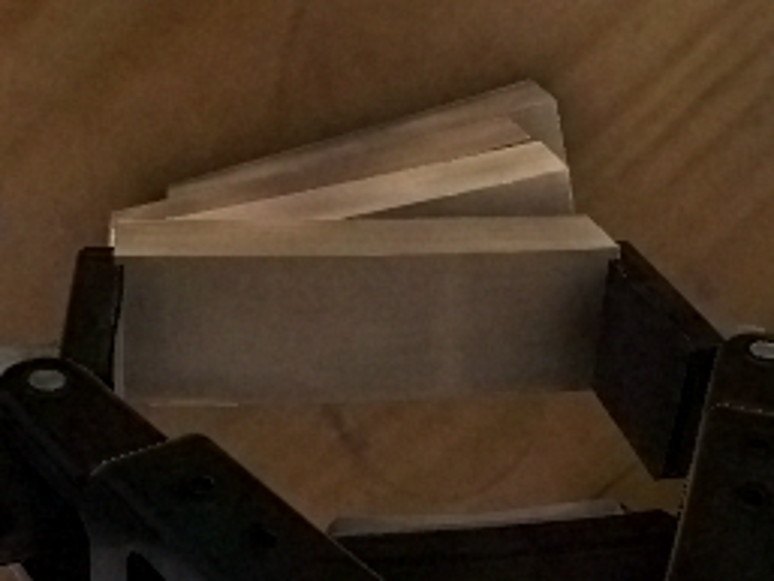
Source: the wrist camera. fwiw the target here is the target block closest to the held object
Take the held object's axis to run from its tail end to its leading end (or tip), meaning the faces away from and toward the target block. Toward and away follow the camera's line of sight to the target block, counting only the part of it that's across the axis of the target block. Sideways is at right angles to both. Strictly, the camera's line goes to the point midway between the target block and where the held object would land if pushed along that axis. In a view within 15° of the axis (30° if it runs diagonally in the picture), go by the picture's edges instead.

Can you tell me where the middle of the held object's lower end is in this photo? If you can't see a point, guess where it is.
(356, 290)
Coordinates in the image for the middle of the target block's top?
(353, 286)
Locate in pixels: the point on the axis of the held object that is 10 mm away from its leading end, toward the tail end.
(367, 317)
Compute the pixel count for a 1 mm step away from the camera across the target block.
5.5
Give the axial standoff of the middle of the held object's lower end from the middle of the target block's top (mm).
1.9
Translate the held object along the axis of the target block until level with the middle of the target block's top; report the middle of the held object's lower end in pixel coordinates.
(354, 285)
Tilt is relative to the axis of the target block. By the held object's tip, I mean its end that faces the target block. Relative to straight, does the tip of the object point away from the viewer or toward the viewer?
away
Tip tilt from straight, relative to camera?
2° away from the camera.
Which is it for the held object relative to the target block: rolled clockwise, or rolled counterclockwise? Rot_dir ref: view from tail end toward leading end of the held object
clockwise
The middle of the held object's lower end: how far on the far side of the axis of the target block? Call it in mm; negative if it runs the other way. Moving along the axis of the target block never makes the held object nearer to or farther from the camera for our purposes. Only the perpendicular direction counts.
-0.2
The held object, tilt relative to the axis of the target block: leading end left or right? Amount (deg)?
1 degree left
